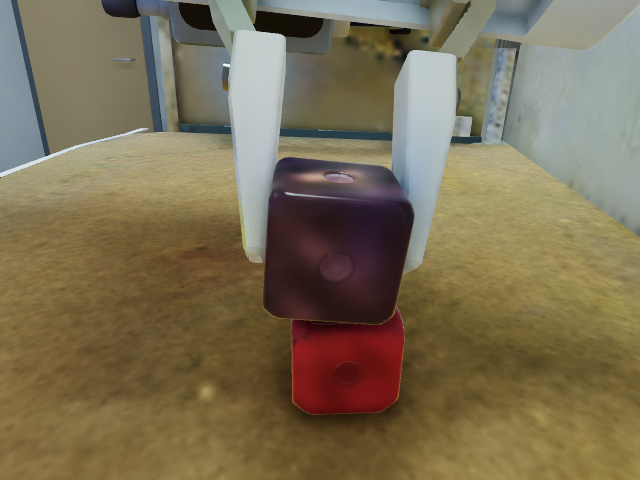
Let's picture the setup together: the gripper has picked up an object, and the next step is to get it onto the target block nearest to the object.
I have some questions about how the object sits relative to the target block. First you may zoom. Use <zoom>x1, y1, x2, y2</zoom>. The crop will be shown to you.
<zoom>170, 180, 430, 440</zoom>
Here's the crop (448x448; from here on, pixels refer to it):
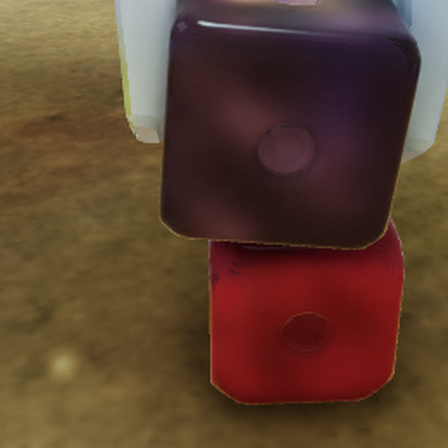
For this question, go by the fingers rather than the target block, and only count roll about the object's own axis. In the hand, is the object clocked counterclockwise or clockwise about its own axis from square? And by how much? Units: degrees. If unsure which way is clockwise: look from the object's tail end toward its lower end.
counterclockwise, 0.8°
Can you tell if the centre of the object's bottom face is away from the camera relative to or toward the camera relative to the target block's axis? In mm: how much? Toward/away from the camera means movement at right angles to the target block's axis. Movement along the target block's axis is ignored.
toward, 4.6 mm
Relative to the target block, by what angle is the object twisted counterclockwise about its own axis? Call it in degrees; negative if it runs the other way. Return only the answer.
-1.4
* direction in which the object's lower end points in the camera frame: [-0.11, 0.90, 0.43]
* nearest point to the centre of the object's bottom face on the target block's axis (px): (300, 179)
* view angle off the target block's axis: 60.2°
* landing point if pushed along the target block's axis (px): (266, 213)
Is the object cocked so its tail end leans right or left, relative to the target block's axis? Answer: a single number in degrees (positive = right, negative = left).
+5.2
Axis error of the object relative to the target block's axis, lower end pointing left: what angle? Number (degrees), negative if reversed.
+5.2
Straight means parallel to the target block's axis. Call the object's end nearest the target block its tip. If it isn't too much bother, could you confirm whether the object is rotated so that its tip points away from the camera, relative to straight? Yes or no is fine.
Yes
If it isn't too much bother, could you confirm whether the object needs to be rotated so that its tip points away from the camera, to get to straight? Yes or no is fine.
No
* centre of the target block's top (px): (299, 201)
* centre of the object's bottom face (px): (266, 190)
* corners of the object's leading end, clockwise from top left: (173, 136), (350, 149), (381, 258), (159, 243)
